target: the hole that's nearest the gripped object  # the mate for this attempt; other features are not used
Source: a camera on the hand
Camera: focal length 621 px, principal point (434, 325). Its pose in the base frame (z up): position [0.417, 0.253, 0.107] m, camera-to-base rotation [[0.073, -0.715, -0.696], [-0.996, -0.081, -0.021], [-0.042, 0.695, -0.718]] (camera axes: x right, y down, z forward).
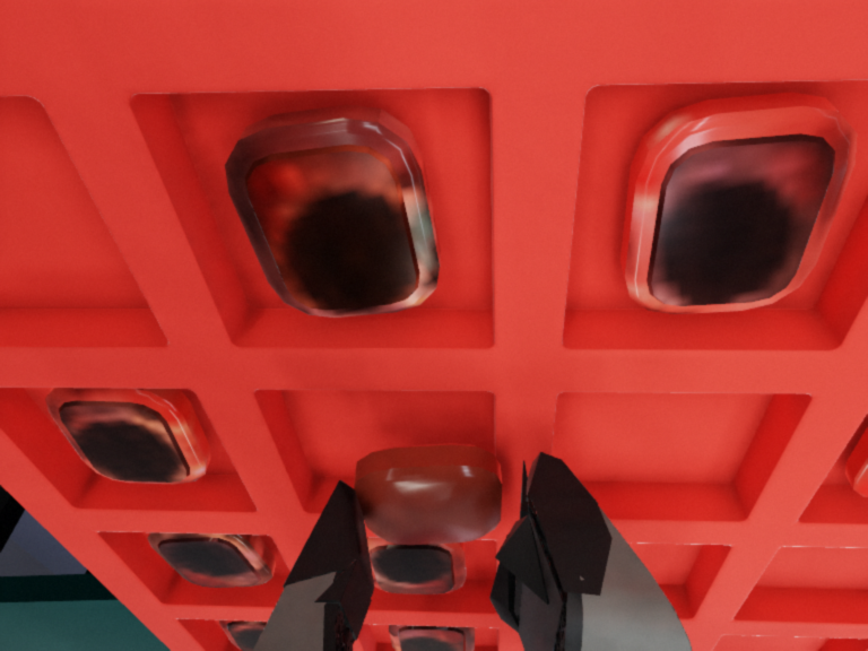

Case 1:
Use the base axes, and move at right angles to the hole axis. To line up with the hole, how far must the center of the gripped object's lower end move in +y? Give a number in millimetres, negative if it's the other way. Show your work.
Move right ≈ -10.4 mm, along [0.00, -1.00, 0.00]
Move away from the camera ≈ -1.9 mm, along [-1.00, 0.00, 0.00]
y: -10.4 × -1.0 + -1.9 × 0.0 = 10.4 mm
Answer: 10.4
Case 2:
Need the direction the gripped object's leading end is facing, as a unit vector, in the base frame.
[0.10, 0.07, -0.99]
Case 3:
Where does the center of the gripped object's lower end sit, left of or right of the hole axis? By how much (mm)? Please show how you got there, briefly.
Leading end at (430, 478), hole at (387, 461)
Gap along the axis ≈ 2.8 mm
Pushed straight in, it lands at (430, 468)
Its miss has a component of 43.5 px right
Scale that way ≈ 4.17 px/mm
Offset = 43.5 / 4.17 = 10.4 mm
Answer: right, 10.4 mm
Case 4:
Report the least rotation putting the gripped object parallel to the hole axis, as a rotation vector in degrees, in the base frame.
[-4, 6, 0]
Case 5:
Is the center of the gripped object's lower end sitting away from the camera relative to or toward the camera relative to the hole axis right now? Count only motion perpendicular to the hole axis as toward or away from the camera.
away
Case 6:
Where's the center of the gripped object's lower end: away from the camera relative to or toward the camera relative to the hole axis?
away
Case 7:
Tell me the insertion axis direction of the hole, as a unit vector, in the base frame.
[0.00, 0.00, -1.00]
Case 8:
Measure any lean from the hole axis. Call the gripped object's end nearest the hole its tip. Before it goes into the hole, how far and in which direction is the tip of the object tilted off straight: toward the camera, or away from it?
6° toward the camera
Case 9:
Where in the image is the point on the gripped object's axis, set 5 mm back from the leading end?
(430, 498)
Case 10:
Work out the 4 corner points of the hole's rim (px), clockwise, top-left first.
(251, 390), (498, 388), (496, 517), (303, 516)
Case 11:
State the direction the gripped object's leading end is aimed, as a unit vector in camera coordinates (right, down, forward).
[-0.02, -0.77, 0.64]
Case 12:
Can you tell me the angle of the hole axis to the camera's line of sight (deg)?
57°
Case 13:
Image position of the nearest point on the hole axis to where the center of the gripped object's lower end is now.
(386, 471)
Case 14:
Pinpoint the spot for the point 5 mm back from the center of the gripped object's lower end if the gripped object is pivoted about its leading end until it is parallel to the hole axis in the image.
(429, 497)
